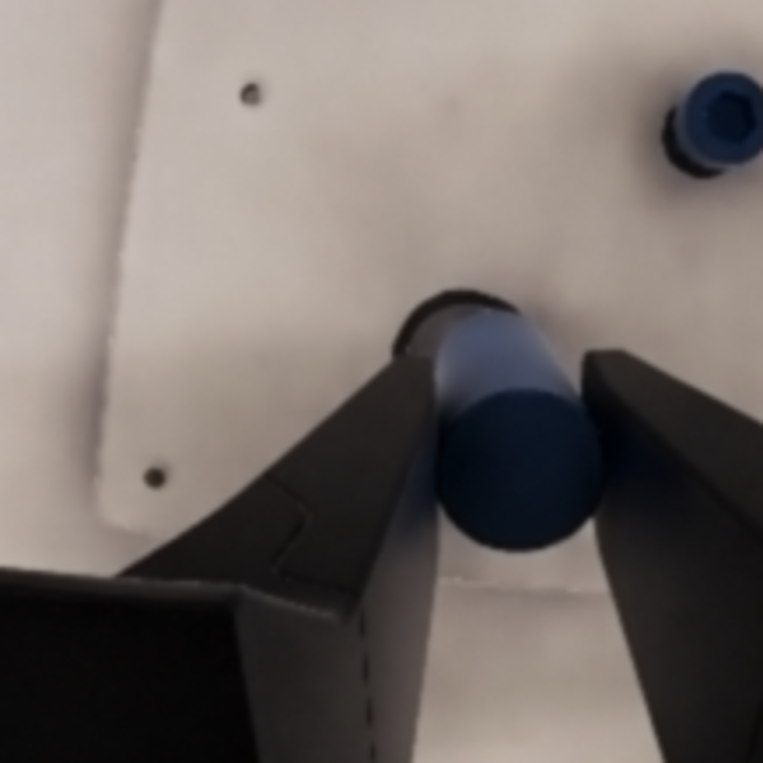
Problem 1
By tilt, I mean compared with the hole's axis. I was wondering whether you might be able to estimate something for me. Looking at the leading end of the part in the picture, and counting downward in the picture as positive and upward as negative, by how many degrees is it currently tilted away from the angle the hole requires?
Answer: -6°
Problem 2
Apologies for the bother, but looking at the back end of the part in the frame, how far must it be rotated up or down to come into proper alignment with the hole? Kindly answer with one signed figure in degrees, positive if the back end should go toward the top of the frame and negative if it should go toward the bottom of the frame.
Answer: +6°
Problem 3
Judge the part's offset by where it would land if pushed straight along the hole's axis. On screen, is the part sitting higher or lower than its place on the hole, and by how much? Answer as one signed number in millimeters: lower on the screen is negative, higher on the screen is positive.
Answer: +0.8 mm
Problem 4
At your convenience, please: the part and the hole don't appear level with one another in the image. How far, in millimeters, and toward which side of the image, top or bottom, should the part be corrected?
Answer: Toward the bottom, 0.8 mm
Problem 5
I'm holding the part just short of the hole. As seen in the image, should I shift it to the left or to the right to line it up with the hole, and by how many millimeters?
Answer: To the left, 3.8 mm
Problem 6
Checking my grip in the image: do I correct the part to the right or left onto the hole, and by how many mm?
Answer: Left, 3.8 mm
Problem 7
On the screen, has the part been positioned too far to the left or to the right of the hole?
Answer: It has been positioned too far to the right.
